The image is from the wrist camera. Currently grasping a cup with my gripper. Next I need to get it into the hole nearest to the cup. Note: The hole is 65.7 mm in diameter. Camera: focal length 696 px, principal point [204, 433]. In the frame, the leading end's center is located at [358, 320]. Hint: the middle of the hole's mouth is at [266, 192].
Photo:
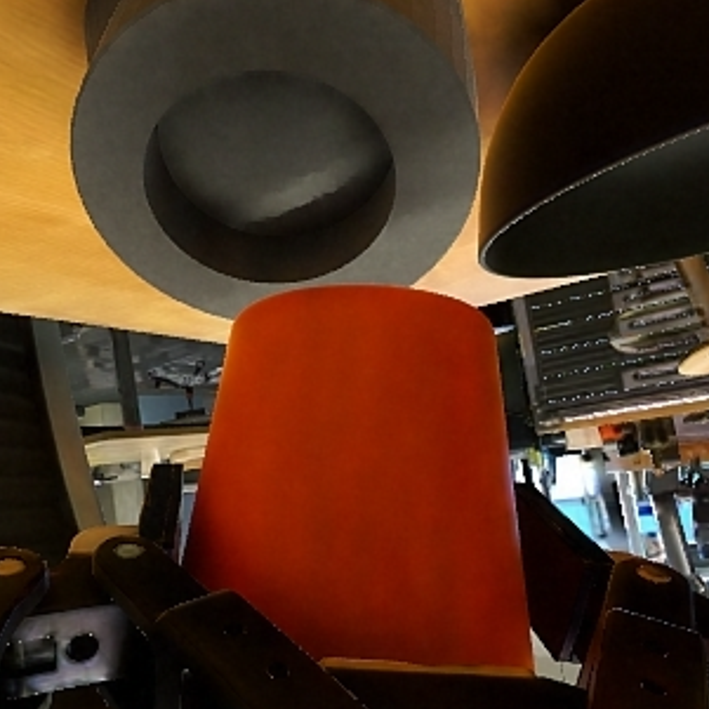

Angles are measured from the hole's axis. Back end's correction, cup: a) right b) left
b
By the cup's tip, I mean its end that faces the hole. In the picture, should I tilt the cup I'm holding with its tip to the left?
No
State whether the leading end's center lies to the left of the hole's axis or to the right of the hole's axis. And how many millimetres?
Right, 25.6 mm
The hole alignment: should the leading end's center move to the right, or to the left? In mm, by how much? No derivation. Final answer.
Left, 25.6 mm
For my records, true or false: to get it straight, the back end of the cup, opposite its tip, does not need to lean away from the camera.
True
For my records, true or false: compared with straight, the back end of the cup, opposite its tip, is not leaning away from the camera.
False
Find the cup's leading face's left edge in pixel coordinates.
[238, 315]
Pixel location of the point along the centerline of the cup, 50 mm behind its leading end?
[346, 544]
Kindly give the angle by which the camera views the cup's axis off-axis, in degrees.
74°
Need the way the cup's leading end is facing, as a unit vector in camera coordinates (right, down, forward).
[0.08, -0.99, 0.11]
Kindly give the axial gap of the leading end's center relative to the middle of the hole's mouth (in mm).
41.8 mm
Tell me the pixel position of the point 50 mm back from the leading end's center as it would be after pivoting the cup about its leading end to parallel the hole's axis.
[347, 521]
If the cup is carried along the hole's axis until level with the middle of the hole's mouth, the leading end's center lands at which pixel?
[365, 198]
